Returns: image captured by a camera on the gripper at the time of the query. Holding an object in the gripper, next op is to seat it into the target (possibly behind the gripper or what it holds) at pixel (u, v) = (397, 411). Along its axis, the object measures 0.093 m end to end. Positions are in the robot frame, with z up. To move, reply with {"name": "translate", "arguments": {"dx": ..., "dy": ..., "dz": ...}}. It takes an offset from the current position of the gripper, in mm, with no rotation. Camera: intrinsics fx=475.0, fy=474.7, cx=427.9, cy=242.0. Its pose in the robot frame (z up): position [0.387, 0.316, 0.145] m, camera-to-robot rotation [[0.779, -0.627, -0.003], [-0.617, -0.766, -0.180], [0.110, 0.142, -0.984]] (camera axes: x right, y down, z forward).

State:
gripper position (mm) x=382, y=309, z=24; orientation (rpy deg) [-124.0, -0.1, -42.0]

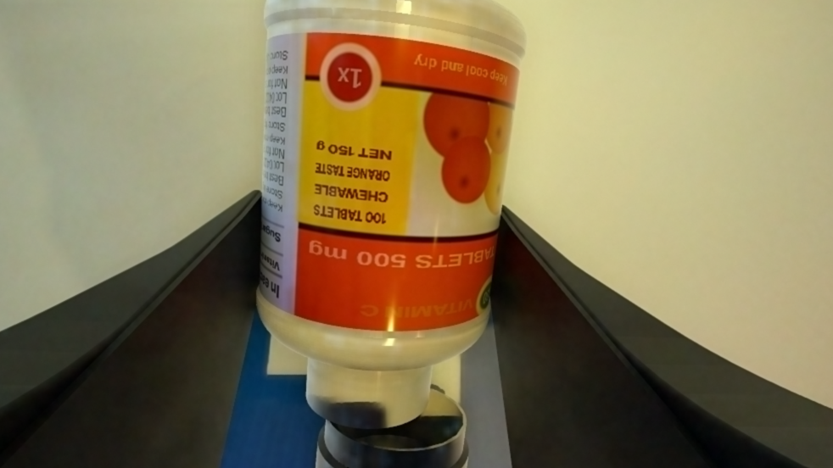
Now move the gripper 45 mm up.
{"name": "translate", "arguments": {"dx": 0, "dy": 0, "dz": 45}}
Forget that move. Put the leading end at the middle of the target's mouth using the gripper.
{"name": "translate", "arguments": {"dx": 3, "dy": -8, "dz": 2}}
